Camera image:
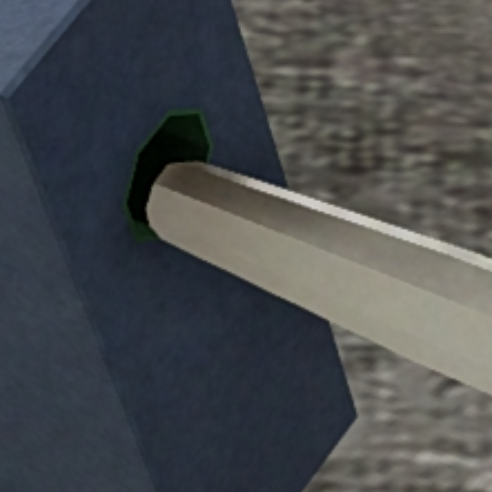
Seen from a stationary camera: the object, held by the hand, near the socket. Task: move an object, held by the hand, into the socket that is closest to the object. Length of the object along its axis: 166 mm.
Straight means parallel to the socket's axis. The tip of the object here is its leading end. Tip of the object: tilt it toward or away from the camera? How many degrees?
Away, 6.3°

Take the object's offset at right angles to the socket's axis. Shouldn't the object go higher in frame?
Yes

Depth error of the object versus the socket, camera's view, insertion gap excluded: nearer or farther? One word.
nearer

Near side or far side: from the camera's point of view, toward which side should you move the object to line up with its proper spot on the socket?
Far side
